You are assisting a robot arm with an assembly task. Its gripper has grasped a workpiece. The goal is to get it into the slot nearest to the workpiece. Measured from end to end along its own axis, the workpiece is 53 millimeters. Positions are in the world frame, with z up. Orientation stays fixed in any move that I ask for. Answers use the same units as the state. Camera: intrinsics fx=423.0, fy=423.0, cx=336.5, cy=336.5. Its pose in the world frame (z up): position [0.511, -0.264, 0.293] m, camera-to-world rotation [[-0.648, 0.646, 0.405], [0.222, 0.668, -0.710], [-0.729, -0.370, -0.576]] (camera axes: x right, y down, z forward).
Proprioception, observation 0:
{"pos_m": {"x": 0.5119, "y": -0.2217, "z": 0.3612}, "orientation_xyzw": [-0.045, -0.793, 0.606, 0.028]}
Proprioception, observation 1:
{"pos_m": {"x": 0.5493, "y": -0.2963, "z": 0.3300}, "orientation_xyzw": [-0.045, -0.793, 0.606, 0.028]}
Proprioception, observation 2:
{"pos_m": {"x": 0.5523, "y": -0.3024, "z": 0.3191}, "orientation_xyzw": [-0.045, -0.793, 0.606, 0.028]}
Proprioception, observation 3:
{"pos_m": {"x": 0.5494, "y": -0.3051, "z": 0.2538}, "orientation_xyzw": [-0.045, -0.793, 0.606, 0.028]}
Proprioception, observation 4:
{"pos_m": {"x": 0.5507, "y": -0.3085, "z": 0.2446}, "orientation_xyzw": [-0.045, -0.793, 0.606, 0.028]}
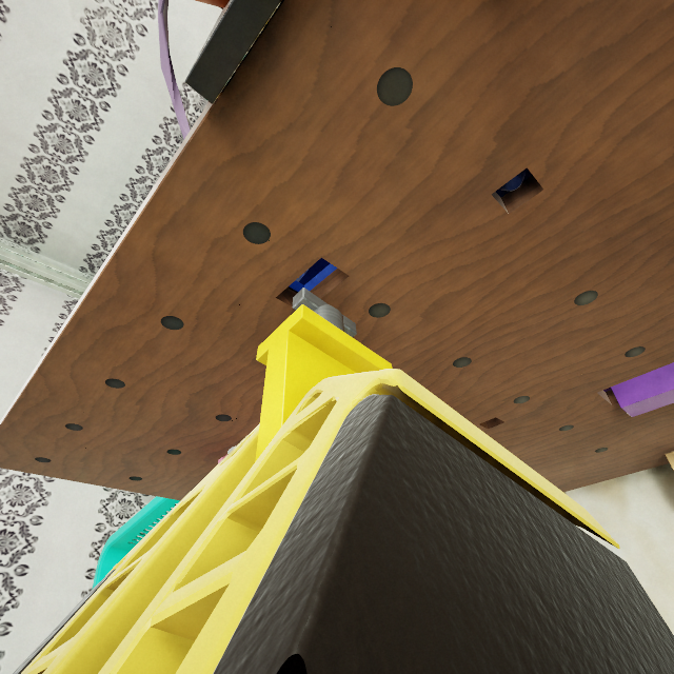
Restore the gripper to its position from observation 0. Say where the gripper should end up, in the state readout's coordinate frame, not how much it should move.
{"x": 0.5119, "y": -0.2217, "z": 0.3612}
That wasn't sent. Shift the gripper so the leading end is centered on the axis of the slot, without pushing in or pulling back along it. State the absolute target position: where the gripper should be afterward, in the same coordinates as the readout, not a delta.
{"x": 0.5557, "y": -0.3097, "z": 0.2441}
